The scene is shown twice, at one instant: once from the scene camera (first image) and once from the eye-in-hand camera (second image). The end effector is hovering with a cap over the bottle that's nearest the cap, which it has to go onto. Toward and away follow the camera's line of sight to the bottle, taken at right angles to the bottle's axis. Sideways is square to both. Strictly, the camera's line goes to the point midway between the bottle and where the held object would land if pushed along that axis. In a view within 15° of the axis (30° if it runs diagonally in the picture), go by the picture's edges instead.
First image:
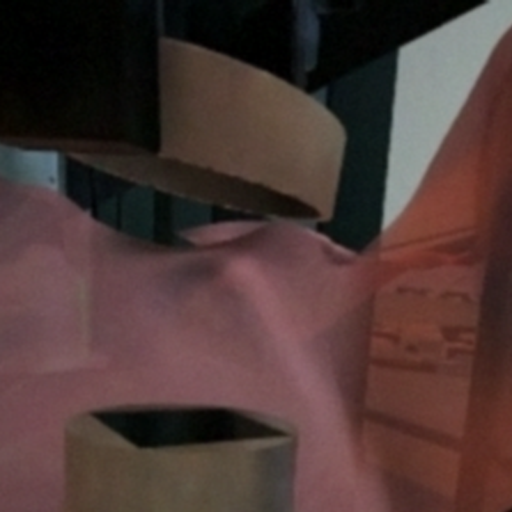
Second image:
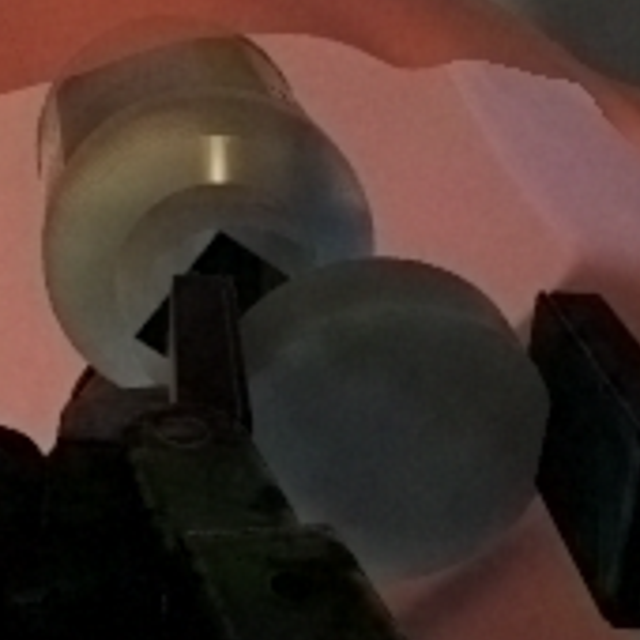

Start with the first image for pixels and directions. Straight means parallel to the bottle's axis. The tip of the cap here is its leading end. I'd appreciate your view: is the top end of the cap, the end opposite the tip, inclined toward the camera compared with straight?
Yes
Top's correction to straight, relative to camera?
4° away from the camera.
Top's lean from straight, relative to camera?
4° toward the camera.
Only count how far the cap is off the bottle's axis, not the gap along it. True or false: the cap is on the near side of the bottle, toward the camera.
False
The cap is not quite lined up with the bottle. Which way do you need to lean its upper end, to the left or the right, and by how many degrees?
To the left, 4°
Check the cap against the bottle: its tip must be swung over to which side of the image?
Right
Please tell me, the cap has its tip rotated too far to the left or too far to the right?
Too far to the left.
